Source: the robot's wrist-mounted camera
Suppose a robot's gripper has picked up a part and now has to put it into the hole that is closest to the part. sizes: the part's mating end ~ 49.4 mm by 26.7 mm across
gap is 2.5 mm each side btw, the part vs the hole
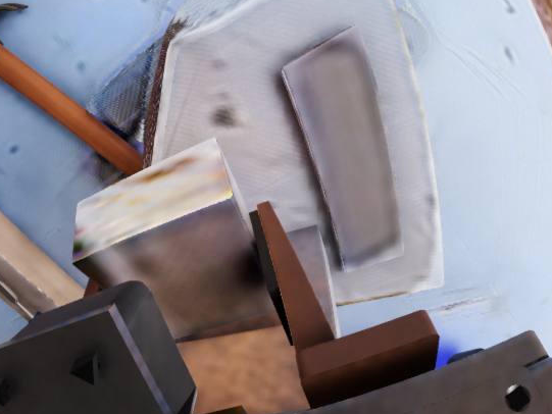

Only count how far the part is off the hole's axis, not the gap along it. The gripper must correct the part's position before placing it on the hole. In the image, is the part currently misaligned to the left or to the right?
To the left
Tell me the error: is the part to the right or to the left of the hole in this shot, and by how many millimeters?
To the left, 3 millimeters
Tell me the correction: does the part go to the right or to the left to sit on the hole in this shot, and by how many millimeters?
To the right, 3 millimeters
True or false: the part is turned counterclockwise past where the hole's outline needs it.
True
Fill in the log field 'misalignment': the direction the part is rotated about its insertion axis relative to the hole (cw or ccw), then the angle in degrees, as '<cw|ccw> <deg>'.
ccw 8.7
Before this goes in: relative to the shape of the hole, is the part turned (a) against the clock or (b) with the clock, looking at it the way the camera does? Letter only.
a
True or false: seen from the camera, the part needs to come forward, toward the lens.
True
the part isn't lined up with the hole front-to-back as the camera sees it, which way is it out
back, away from the camera
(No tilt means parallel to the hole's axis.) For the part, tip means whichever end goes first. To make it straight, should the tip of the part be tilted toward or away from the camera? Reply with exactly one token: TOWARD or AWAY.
TOWARD
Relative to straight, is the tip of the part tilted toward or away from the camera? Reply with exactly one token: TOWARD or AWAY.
AWAY
